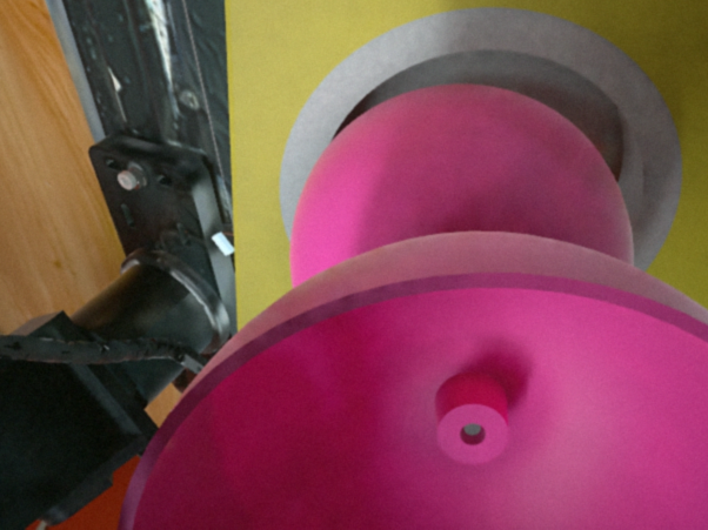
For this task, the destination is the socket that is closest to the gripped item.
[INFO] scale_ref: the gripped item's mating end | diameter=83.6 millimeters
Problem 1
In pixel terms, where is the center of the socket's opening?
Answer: (480, 204)
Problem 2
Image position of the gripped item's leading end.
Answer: (459, 248)
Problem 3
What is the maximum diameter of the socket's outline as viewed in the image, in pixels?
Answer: 326 px
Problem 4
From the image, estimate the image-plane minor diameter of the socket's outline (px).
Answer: 275 px
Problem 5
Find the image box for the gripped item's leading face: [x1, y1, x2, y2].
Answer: [294, 83, 624, 390]
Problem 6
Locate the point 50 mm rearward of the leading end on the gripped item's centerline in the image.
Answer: (468, 353)
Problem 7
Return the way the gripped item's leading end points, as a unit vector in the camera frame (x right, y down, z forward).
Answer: [0.01, -0.31, 0.95]
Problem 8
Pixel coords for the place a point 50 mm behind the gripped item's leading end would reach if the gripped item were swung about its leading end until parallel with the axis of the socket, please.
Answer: (475, 400)
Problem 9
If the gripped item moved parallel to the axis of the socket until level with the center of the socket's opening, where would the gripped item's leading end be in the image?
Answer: (456, 223)
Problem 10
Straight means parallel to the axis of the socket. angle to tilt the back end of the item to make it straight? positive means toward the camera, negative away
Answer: -13°
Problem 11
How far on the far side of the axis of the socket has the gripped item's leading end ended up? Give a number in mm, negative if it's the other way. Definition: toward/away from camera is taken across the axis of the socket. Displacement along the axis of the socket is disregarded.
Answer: 5
